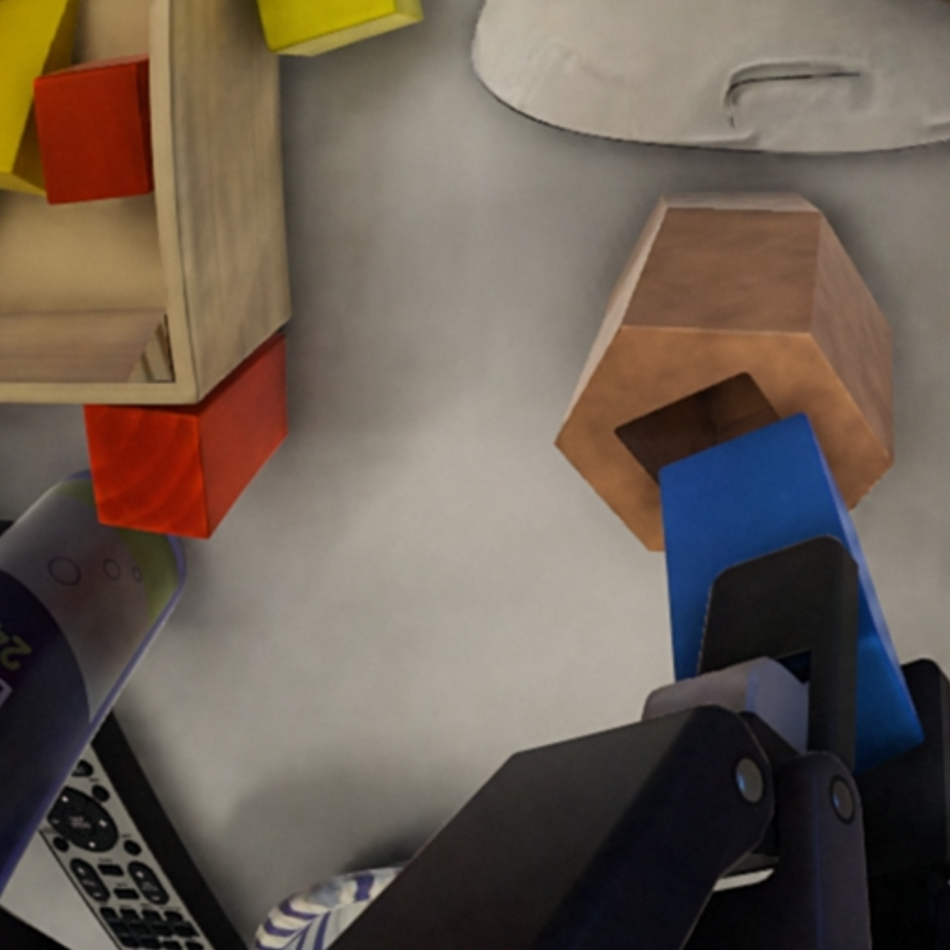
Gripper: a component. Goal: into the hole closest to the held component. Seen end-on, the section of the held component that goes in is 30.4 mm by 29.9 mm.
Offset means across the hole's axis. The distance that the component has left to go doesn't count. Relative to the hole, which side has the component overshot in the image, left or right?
Right
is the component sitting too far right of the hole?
yes
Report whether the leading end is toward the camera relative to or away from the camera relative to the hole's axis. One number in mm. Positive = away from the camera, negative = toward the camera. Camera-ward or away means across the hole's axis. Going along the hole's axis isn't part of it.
4
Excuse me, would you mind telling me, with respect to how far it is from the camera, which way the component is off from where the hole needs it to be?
Too far from the camera
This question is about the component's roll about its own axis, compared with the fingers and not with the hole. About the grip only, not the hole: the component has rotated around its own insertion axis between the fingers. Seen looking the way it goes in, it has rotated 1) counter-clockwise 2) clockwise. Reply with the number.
2
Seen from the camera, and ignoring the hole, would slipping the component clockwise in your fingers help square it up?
No
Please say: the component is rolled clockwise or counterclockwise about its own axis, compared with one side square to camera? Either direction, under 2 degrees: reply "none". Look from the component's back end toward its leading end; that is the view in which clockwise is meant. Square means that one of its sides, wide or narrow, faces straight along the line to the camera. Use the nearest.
counterclockwise
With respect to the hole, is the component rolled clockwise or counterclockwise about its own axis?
clockwise
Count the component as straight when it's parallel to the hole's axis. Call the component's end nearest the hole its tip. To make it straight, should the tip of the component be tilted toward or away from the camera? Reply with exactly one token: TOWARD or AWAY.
TOWARD
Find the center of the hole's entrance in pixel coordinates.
[719, 456]
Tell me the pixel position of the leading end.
[757, 495]
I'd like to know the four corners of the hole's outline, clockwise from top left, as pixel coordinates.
[610, 428], [747, 370], [827, 483], [696, 530]
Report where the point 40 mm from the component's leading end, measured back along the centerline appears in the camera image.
[787, 641]
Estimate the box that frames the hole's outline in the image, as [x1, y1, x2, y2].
[610, 370, 827, 530]
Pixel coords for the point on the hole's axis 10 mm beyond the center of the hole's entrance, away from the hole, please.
[712, 491]
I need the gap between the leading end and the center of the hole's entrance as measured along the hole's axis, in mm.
4 mm
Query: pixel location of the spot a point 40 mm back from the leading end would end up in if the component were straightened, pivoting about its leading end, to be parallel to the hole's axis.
[734, 661]
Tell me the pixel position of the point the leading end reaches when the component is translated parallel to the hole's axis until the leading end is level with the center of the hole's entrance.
[760, 480]
